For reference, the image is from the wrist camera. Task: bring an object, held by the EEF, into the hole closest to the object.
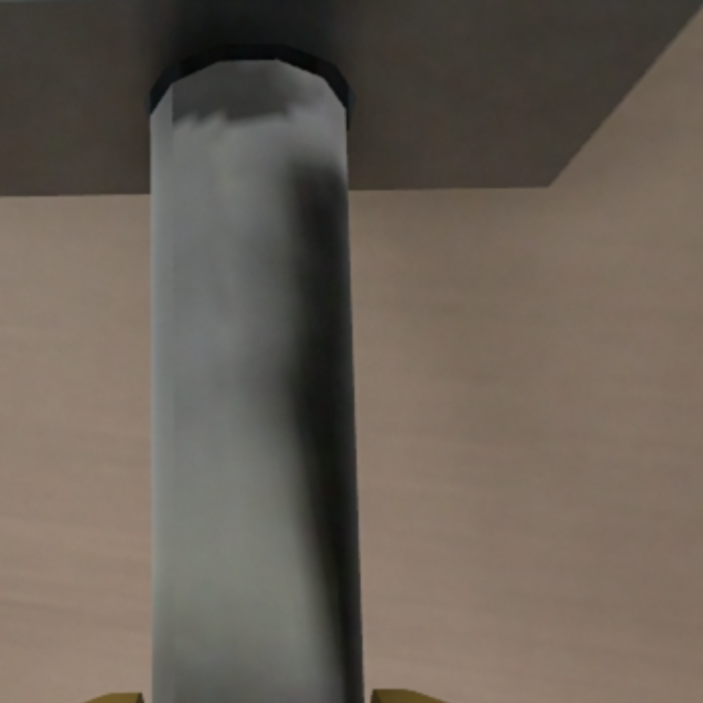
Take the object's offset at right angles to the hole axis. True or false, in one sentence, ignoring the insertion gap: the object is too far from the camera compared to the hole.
True, it is too far from the camera.

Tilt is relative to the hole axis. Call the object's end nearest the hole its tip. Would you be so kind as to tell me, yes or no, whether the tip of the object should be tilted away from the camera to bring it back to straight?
No
